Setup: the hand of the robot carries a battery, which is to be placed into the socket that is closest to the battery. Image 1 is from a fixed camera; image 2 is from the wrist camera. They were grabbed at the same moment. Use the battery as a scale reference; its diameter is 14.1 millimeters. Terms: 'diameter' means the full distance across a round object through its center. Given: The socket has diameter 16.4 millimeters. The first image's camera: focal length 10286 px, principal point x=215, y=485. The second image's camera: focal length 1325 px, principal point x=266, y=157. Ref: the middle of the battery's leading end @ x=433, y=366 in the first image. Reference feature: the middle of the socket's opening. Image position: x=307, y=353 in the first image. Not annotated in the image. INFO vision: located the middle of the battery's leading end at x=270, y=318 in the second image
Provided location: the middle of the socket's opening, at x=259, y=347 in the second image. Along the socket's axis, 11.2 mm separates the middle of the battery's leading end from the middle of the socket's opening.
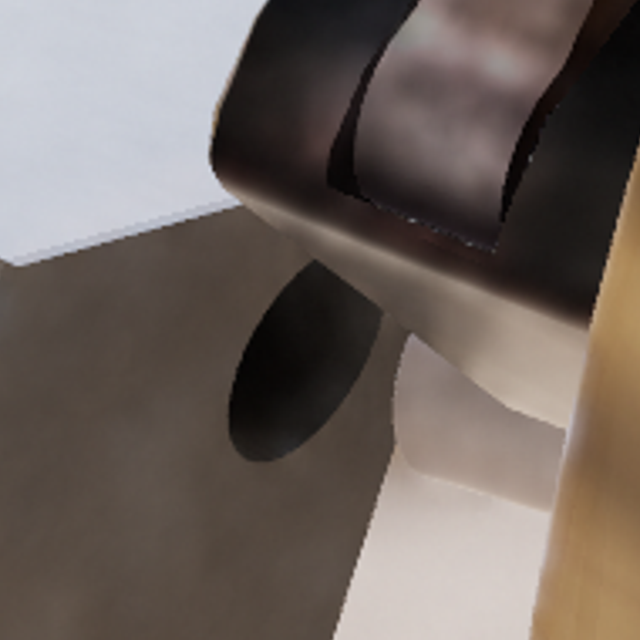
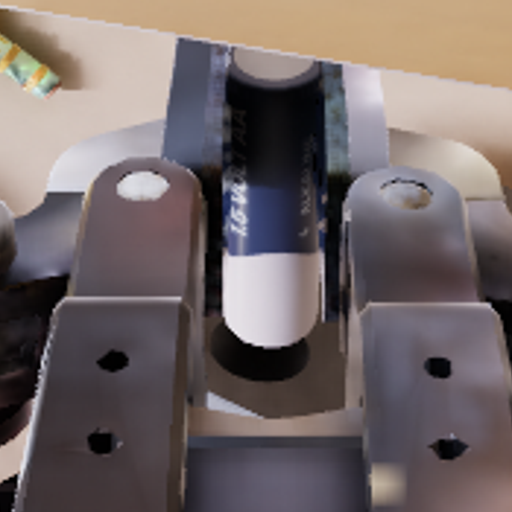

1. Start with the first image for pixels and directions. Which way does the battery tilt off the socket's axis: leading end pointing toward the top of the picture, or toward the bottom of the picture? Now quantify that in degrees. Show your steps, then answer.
Leading end at x=433, y=366
10 mm back along its center line: x=561, y=405
If it were straight, that would be at x=551, y=435
The difference has a component of 30.9 px toward the top of the picture
At about 15.32 px/mm, that's 30.9 / 15.32 = 2.0 mm
Its rear end leans asin(2.0 / 10) = 12° that way, so its leading end points toward the bottom of the picture
Final answer: 12 degrees down
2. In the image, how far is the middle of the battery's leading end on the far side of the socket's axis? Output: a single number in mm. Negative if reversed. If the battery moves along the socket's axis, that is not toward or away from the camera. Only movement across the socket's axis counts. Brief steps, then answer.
The first image: leading end at x=433, y=366, socket at x=307, y=353
The second image: leading end at x=270, y=318, socket at x=259, y=347
Let g be the gap along the axis, d the offset away from the first image's camera, and s the offset downward in the first image
s ≈ -3.4 mm
In the first image it looks 7.6 mm out along the axis: 0.89 g + 0.46 d = 7.6
In the second image it looks 0.9 mm across the axis (right is positive): -0.67 d + 0.74 s = 0.9
Solving: g = 11.2 mm, d = -5.1 mm
Final answer: -5.1
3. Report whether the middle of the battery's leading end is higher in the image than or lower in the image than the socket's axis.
Higher
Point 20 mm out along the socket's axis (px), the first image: x=539, y=489
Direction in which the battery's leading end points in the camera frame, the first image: [-0.83, -0.26, 0.50]
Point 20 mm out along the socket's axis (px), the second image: x=277, y=248
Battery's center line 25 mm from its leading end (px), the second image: x=272, y=199
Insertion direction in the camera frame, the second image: [-0.14, 0.83, 0.53]
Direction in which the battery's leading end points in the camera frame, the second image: [-0.01, 0.75, 0.66]
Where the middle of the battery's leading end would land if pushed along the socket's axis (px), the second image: x=260, y=373
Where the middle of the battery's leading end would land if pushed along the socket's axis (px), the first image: x=302, y=290
